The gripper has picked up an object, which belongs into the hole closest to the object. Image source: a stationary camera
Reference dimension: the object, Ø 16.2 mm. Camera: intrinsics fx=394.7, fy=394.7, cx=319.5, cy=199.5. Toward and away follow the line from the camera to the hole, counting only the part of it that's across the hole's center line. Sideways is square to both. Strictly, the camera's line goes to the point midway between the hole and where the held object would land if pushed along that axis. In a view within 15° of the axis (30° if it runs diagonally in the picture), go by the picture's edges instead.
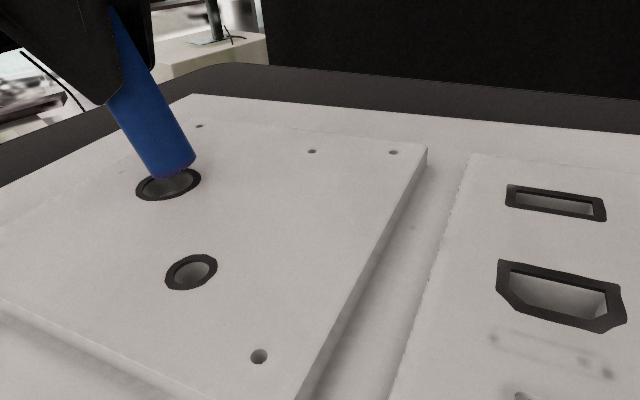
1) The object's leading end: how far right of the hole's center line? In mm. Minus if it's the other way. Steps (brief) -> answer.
Lower end at x=175, y=167, hole at x=168, y=183
Gap along the axis ≈ 5.2 mm
Pushed straight in, it lands at x=179, y=180
Its miss has a component of 11.8 px right
Scale that way ≈ 3.04 px/mm
Offset = 11.8 / 3.04 = 3.9 mm
Answer: 3.9
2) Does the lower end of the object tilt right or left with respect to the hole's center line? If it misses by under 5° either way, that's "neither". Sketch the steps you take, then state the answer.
Lower end at x=175, y=167
30 mm back along its center line: x=125, y=83
If it were straight, that would be at x=147, y=79
The difference has a component of 22.9 px left
At about 3.53 px/mm, that's 22.9 / 3.53 = 6.5 mm
Its upper end leans asin(6.5 / 30) = 13° that way, so its lower end points right
Answer: Right
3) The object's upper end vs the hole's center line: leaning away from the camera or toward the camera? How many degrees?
8° away
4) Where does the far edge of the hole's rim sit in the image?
x=165, y=173
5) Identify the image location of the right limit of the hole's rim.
x=193, y=176
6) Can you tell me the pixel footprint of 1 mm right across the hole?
3.1
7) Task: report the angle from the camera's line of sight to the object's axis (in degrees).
73
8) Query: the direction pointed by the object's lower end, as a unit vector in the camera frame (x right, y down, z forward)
[0.33, 0.81, 0.49]
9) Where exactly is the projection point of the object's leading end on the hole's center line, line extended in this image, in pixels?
x=163, y=170
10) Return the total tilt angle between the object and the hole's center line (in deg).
15
